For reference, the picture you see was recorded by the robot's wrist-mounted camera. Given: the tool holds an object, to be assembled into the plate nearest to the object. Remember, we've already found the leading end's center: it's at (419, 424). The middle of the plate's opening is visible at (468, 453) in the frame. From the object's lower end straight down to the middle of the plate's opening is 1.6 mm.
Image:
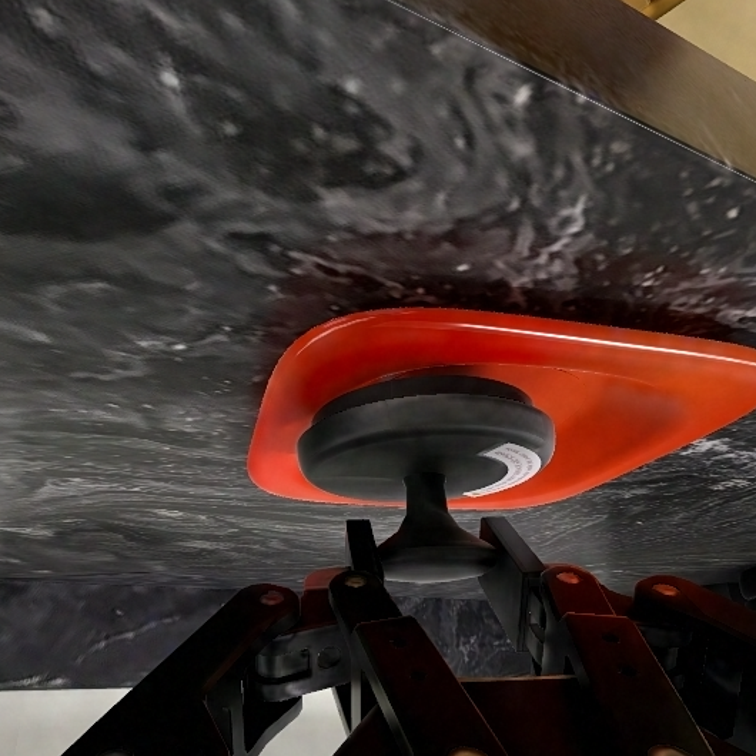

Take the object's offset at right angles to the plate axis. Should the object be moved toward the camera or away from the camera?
away from the camera

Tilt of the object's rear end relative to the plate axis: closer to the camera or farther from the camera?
farther

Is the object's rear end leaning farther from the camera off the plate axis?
yes
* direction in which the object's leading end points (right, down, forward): [-0.02, -0.94, 0.34]
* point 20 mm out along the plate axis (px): (474, 508)
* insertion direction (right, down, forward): [-0.01, -0.93, 0.37]
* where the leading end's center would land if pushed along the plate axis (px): (419, 419)
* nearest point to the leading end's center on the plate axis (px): (468, 457)
